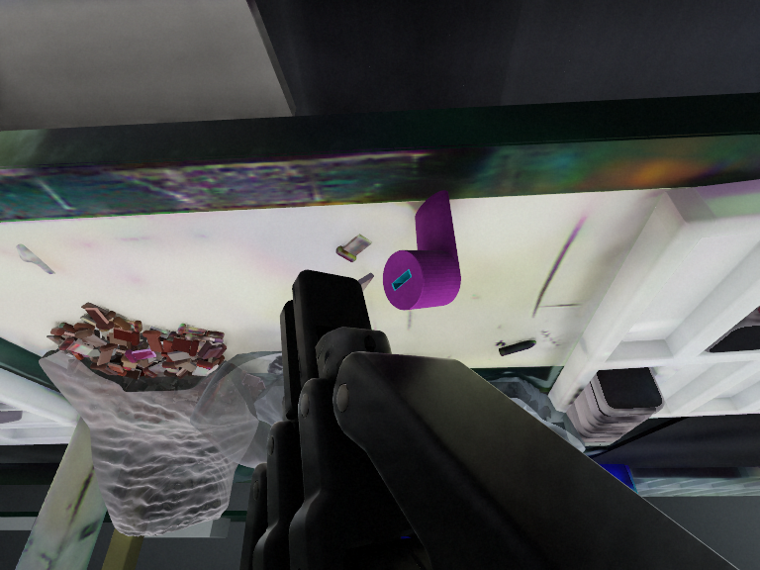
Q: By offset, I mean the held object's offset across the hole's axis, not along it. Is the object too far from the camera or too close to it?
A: Too close to the camera, by 1.9 mm.
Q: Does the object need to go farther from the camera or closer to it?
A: Farther from the camera, by 1.9 mm.
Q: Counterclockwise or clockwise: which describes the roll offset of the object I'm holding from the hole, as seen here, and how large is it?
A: Counterclockwise, 10°.
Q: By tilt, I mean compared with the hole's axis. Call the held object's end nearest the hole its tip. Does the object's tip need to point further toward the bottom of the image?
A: Yes
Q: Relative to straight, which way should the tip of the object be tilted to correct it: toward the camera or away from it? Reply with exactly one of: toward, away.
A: toward
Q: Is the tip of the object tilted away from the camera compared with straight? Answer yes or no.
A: yes
